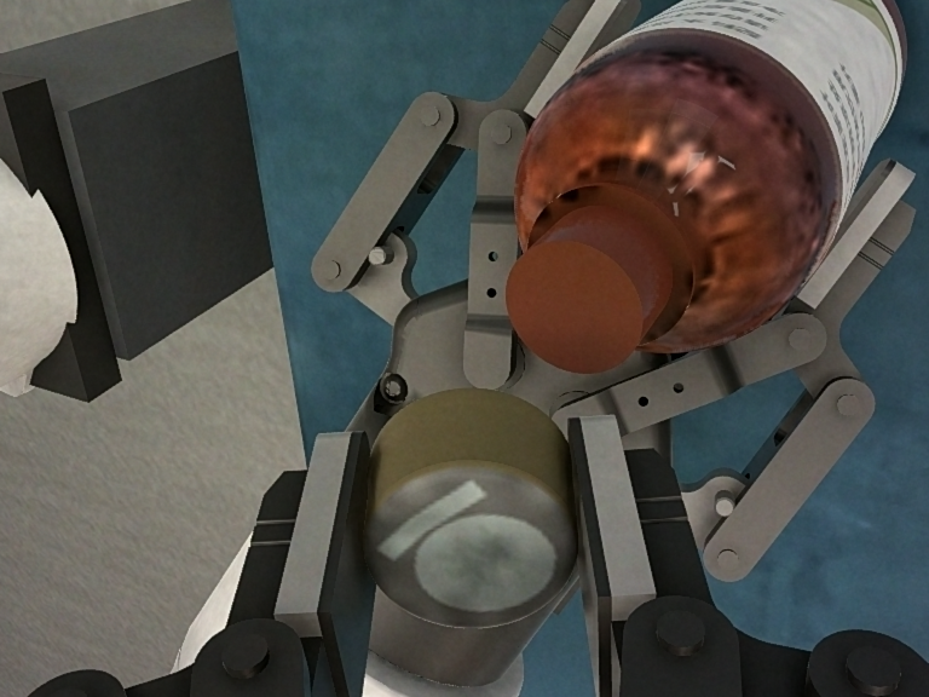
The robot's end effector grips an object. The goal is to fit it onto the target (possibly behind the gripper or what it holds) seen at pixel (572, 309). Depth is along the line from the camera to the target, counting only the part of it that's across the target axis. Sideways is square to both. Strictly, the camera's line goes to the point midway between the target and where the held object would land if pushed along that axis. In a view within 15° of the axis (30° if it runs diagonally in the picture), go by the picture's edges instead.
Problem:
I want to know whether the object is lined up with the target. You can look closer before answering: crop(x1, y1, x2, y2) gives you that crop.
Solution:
crop(240, 190, 740, 690)
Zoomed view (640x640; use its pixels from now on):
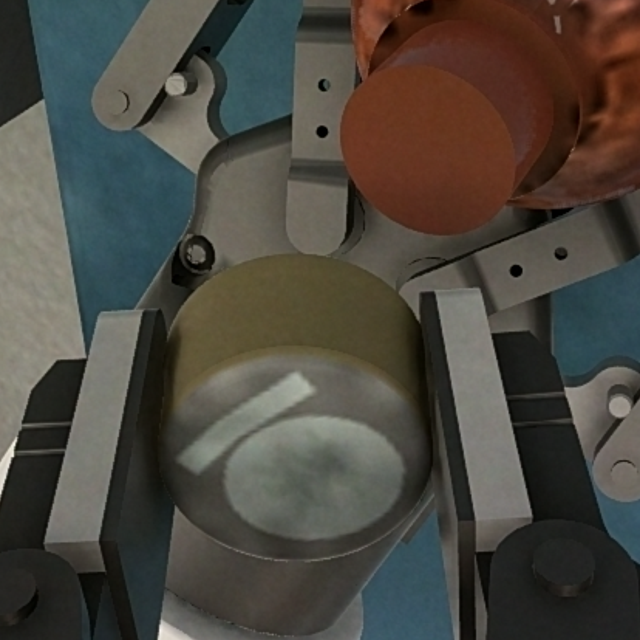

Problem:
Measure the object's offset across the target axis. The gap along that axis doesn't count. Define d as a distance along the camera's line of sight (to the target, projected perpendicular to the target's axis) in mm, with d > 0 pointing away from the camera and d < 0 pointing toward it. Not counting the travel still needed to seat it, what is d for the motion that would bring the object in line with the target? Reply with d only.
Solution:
-11

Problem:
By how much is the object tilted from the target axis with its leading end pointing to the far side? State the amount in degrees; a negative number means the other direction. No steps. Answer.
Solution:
15

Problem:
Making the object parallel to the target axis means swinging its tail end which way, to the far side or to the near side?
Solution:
Far side

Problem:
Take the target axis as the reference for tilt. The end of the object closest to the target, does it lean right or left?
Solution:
It leans left.

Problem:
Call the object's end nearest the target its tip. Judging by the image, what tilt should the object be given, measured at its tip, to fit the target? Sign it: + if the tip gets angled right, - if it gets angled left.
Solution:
22°
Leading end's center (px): [296, 362]
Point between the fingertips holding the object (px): [296, 396]
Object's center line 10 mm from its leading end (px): [295, 418]
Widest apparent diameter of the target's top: 188 px
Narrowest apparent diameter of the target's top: 155 px
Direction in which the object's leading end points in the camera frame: [0.02, -0.50, 0.86]
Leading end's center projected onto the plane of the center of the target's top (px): [409, 224]
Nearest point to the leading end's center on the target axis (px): [309, 283]
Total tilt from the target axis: 27 degrees
